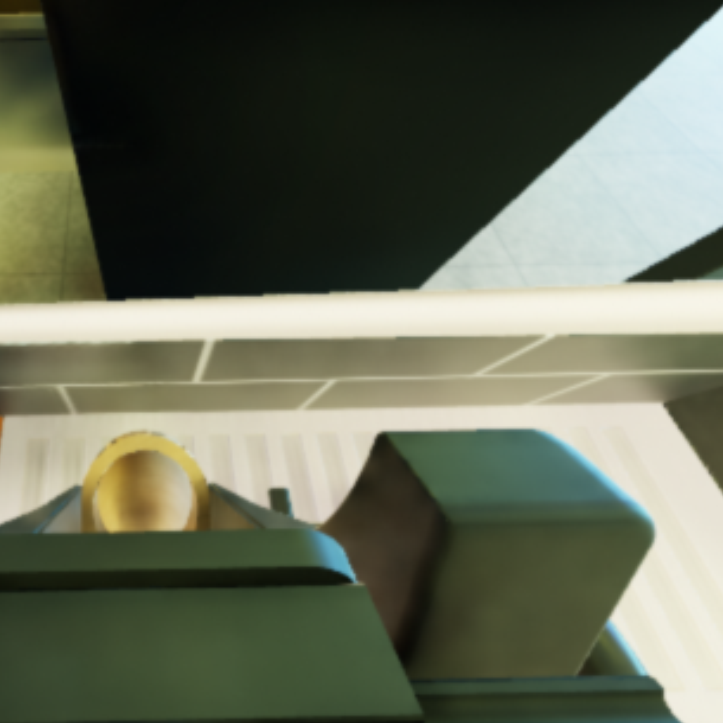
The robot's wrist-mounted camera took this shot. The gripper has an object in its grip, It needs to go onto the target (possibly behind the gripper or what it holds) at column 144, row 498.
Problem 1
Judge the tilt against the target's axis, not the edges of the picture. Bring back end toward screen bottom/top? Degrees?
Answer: Toward screen top, 16.3°
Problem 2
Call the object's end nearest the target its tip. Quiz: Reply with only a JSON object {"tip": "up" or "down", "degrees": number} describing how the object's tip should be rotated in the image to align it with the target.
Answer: {"tip": "down", "degrees": 16.3}
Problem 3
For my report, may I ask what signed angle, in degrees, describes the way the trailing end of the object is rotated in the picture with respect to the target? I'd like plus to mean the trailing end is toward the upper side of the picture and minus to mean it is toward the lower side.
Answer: -16.3°
